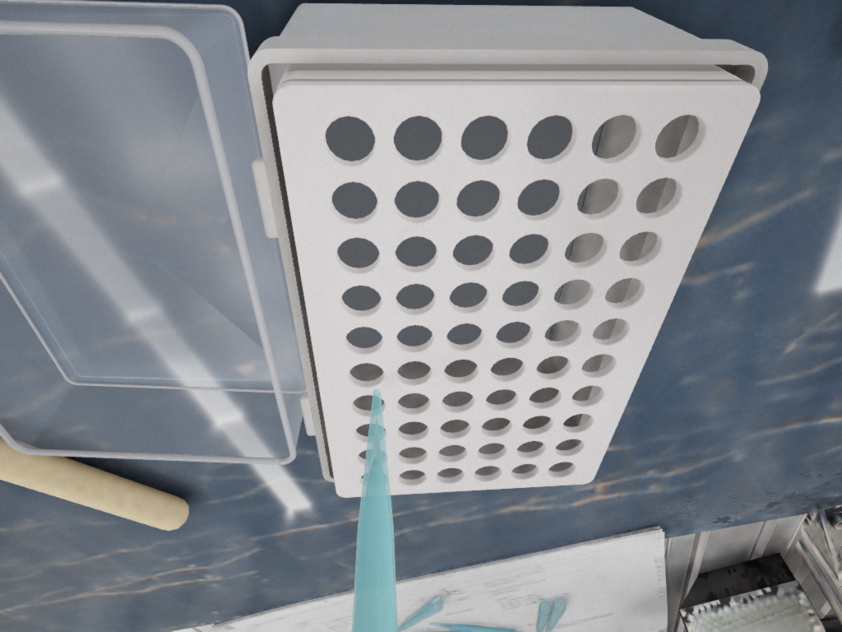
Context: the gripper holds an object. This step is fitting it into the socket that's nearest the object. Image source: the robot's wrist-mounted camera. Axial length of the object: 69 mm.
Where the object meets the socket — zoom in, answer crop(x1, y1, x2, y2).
crop(260, 300, 480, 520)
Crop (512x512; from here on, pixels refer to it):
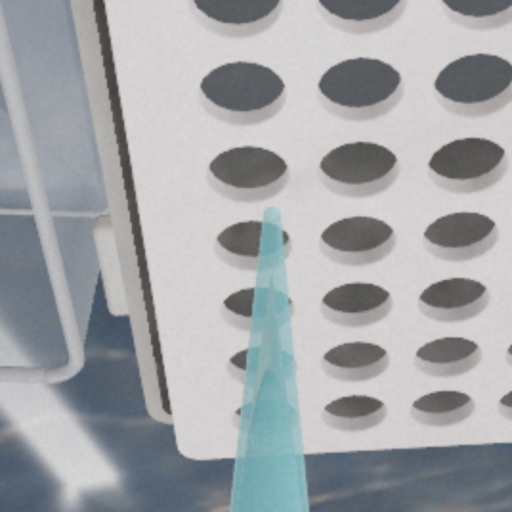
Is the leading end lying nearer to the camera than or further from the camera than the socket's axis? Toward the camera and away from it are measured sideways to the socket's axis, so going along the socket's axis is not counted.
further
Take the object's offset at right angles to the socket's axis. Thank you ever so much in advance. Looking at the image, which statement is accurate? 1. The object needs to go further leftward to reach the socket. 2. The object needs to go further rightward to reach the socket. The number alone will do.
1
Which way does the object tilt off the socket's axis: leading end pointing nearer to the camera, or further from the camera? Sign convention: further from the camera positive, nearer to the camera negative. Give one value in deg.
0
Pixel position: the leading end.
(272,212)
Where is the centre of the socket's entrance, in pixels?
(248,176)
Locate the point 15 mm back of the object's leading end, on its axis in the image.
(270,345)
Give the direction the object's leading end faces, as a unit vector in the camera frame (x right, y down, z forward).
[-0.06, -0.64, 0.76]
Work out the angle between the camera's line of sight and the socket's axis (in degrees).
47
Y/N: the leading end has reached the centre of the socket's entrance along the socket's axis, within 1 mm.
no
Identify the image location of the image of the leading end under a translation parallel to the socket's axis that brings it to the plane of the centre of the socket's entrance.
(271,190)
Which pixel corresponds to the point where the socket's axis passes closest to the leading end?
(248,197)
